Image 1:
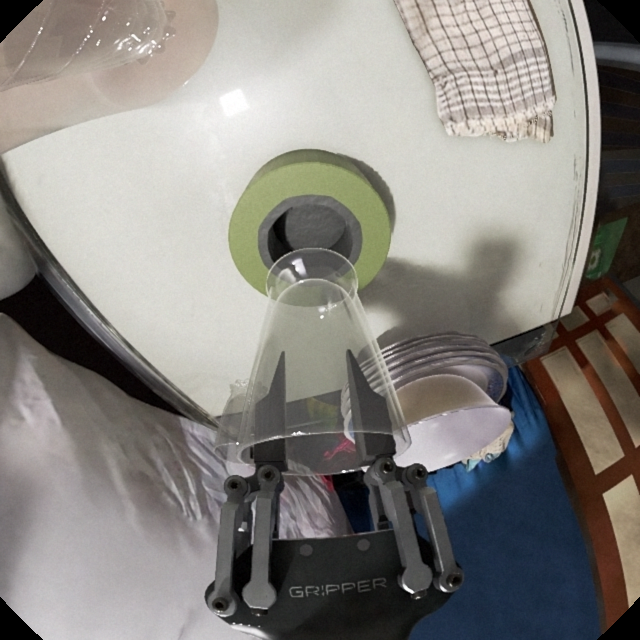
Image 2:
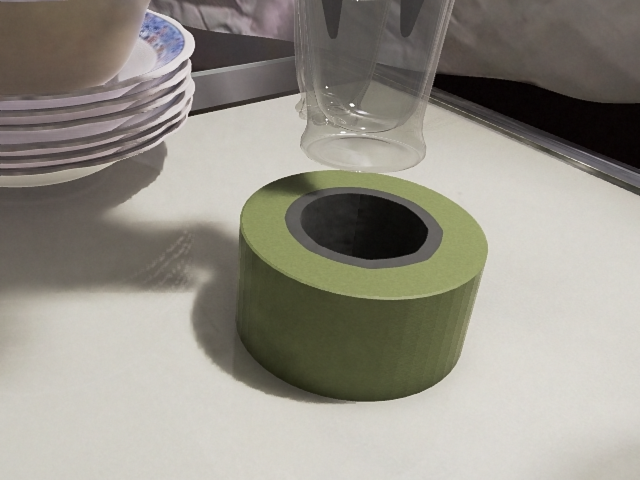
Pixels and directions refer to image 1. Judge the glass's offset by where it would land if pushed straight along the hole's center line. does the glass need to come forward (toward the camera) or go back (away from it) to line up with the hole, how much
forward, 11.5 mm

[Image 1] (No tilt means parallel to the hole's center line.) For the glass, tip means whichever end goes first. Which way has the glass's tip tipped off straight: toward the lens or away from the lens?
Toward the lens, by 7°.
